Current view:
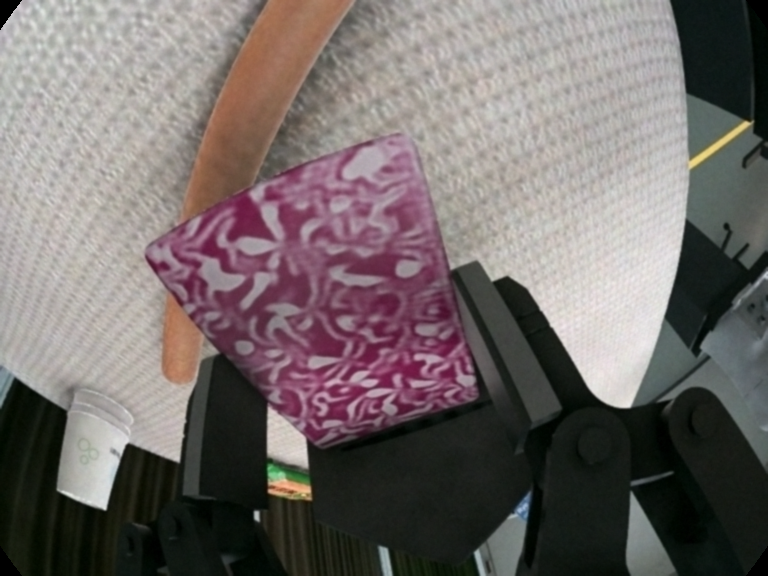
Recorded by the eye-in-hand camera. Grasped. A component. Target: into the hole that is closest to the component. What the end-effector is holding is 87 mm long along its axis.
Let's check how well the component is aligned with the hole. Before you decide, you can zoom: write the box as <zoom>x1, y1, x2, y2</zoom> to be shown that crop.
<zoom>110, 40, 560, 490</zoom>
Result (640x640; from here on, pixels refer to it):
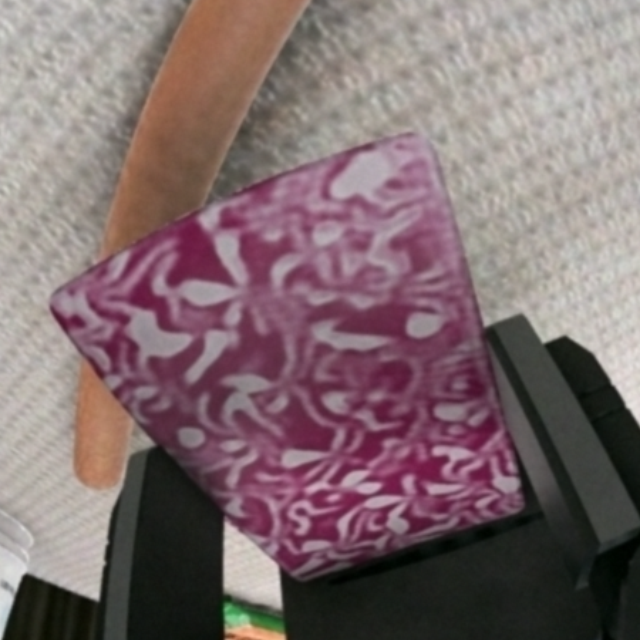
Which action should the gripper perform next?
Swing the component's back end 5 degrees down in the image, pivoting on its leading end. Move the component 6 mm right. Then push it straight in.
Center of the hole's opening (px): (438, 548)
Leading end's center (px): (410, 549)
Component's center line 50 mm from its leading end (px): (315, 415)
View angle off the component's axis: 31 degrees
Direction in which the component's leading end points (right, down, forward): [0.34, 0.73, 0.59]
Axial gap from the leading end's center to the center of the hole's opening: 3 mm
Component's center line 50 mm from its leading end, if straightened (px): (320, 437)
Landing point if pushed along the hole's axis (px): (414, 553)
